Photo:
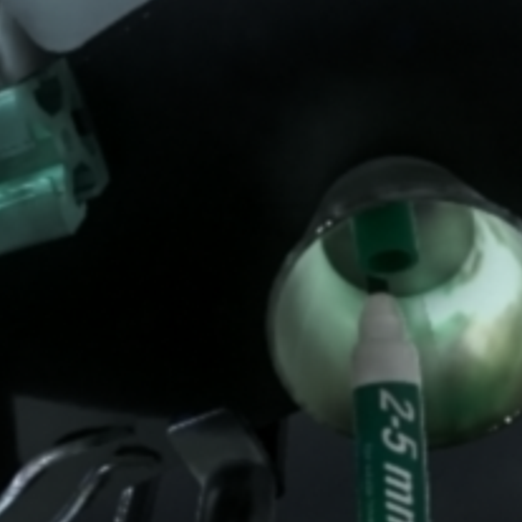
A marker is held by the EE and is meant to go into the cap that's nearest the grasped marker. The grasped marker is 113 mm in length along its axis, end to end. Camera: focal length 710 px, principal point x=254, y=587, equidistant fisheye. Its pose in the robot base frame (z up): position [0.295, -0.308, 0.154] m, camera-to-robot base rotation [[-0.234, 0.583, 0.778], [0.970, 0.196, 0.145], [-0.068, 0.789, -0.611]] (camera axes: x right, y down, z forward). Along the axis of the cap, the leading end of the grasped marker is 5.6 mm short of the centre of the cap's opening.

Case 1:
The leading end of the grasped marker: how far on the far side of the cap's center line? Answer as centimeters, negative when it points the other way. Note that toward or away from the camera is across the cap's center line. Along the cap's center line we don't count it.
-0.4
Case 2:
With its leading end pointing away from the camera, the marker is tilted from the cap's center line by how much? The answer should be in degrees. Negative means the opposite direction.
-5
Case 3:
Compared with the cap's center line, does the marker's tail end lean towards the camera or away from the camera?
Away
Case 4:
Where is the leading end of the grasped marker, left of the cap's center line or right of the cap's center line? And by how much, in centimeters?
0.4 cm left
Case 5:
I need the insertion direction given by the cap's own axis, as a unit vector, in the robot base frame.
[-0.50, -0.27, -0.82]
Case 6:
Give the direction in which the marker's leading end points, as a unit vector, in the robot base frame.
[-0.59, -0.24, -0.77]
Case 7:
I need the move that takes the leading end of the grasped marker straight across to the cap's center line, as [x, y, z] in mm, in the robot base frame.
[0.8, 5.4, -2.2]
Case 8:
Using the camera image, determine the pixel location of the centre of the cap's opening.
x=389, y=261
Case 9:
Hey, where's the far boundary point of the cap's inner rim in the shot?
x=391, y=272
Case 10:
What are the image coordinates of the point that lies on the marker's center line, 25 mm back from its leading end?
x=382, y=367
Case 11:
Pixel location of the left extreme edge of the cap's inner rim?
x=365, y=265
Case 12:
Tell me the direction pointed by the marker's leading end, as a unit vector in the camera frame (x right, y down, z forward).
[-0.04, -1.00, -0.03]
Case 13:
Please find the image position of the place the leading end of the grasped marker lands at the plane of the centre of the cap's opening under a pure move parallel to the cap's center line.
x=371, y=256
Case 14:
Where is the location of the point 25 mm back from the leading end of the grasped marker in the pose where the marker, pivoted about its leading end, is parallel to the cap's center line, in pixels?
x=389, y=364
